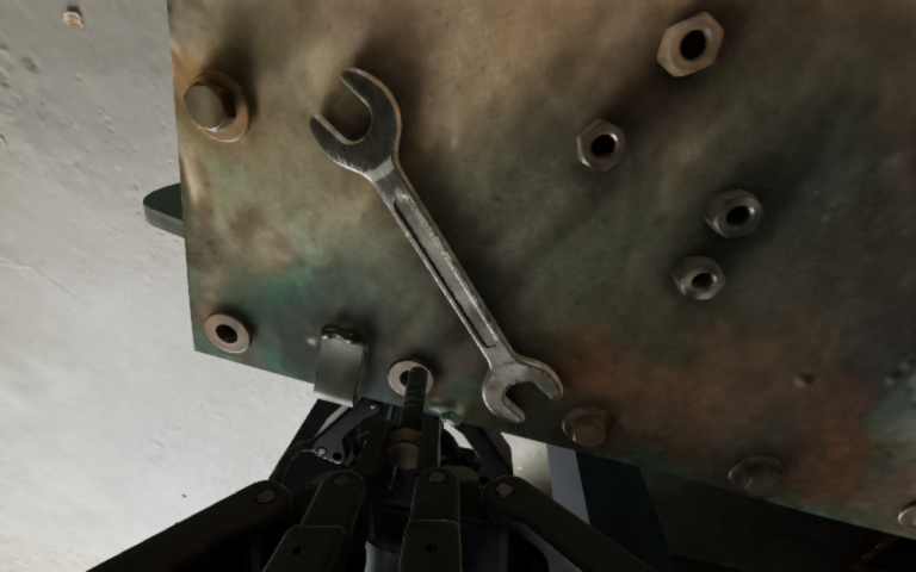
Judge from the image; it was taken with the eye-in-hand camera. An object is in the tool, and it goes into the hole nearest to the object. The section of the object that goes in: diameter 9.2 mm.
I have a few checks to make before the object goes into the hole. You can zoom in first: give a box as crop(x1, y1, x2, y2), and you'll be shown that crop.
crop(350, 320, 470, 440)
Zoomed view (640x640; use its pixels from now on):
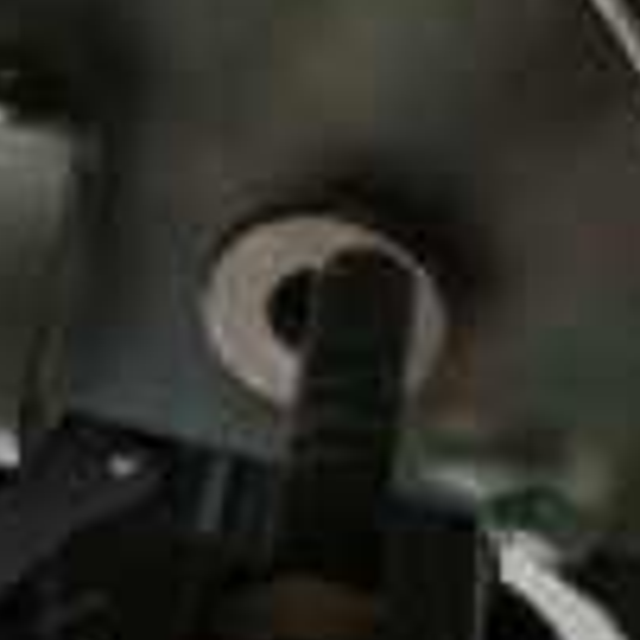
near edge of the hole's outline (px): [340, 270]
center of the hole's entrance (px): [326, 316]
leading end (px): [367, 281]
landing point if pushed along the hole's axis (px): [373, 262]
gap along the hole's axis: 3 mm
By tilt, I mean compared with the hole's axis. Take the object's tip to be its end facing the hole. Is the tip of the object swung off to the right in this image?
No.
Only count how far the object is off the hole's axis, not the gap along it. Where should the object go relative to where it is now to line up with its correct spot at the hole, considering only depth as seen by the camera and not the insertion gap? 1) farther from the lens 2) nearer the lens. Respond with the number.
1
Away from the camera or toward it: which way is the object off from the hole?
toward
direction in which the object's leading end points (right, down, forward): [0.02, -0.46, 0.89]
